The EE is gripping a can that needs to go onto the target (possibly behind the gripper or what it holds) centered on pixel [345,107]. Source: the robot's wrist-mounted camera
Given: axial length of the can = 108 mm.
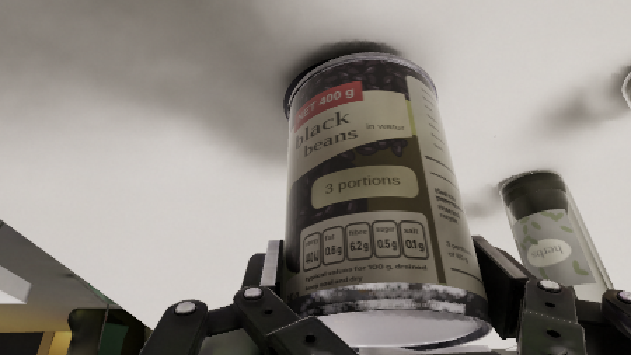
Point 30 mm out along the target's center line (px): (350, 152)
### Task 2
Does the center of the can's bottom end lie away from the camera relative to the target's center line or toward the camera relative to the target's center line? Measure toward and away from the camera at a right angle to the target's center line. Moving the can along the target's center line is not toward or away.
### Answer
Toward
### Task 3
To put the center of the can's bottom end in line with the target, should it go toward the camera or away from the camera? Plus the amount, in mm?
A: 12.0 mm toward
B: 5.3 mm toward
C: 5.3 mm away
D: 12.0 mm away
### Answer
C
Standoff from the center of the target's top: 9.3 mm
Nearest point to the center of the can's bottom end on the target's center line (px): (347, 120)
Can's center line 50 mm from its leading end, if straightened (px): (371, 196)
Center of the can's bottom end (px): (361, 111)
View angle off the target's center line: 47°
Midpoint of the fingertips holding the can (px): (368, 252)
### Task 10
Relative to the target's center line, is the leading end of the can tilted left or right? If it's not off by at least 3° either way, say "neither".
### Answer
neither
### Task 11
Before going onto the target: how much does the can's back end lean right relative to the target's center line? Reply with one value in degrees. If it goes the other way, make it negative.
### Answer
-1
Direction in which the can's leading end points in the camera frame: [0.01, -0.83, 0.55]
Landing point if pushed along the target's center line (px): (359, 98)
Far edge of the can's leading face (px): (364, 155)
